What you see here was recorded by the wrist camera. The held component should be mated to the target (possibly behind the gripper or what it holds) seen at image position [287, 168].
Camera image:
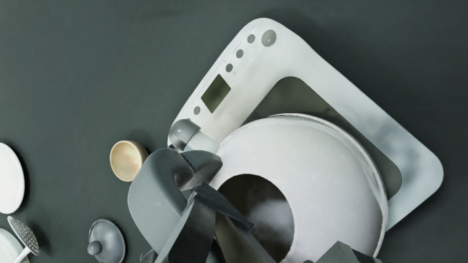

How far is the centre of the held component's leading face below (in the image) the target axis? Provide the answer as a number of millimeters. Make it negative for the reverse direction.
20.1

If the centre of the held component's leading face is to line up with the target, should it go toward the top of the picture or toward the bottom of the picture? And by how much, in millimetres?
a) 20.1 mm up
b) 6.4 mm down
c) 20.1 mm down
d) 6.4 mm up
a

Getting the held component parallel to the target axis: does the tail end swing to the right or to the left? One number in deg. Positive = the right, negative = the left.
5

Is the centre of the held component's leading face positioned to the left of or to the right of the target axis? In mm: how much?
8.9 mm right

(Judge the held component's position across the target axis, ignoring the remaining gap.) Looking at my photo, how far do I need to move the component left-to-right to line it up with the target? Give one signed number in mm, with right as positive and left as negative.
-8.9 mm

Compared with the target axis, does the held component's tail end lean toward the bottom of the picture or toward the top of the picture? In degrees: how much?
6 degrees up

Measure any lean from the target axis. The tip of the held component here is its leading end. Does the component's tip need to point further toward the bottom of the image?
No
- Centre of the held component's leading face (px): (293, 200)
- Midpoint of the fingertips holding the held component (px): (190, 207)
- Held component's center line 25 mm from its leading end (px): (279, 206)
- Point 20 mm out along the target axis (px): (278, 174)
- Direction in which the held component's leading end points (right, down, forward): [0.52, 0.00, 0.86]
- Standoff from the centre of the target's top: 11.8 mm
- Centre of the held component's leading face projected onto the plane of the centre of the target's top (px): (298, 195)
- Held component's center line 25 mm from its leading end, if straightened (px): (283, 211)
